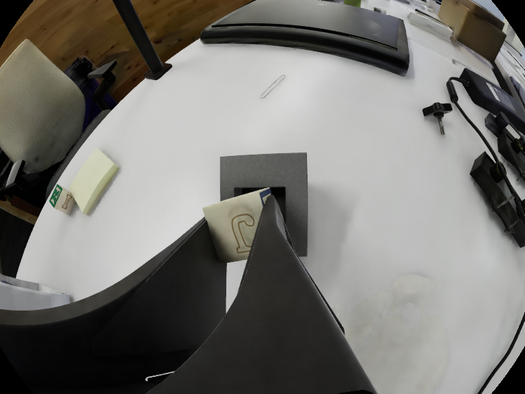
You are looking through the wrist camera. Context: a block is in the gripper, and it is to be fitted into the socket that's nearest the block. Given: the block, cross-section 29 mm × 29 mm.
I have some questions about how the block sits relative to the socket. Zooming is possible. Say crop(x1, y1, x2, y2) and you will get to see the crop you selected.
crop(190, 150, 310, 270)
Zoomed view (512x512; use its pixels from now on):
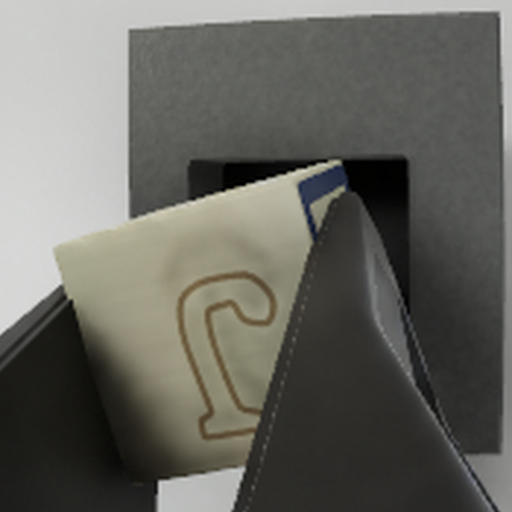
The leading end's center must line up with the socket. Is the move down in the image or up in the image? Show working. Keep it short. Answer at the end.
Leading end at (270, 288), socket at (296, 268)
Gap along the axis ≈ 2.9 mm
Pushed straight in, it lands at (275, 285)
Its miss has a component of 17.5 px down in the image
Scale that way ≈ 7.09 px/mm
Offset = 17.5 / 7.09 = 2.5 mm
Answer: Up
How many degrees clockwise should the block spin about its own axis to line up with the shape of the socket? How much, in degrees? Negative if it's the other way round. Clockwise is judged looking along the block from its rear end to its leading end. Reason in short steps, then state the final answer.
Across its leading end, its midline runs from (240, 186) to (300, 386)
Matched to the socket, that would run from (266, 183) to (275, 388)
So it's rolled about 15° counterclockwise
Answer: 15
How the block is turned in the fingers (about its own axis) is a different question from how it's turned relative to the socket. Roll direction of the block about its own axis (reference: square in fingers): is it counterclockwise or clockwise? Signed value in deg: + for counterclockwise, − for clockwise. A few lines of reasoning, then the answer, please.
Across its leading end, its midline runs from (240, 186) to (300, 386)
Square in the fingers, that would run from (244, 185) to (297, 386)
So it's rolled about 2° counterclockwise
Answer: 2
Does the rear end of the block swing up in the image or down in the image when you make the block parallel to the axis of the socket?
Up
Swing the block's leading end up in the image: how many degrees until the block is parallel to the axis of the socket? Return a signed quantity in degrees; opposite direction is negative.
-5
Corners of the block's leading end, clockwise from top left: (146, 214), (342, 157), (401, 363), (206, 406)
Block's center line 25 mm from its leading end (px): (216, 334)
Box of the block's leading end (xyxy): [146, 157, 401, 406]
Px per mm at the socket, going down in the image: 7.1
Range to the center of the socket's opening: 12.4 cm
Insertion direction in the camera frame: [0.19, -0.02, 0.98]
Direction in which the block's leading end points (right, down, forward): [0.20, -0.11, 0.97]
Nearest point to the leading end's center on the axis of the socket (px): (292, 270)
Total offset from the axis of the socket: 3.9 mm
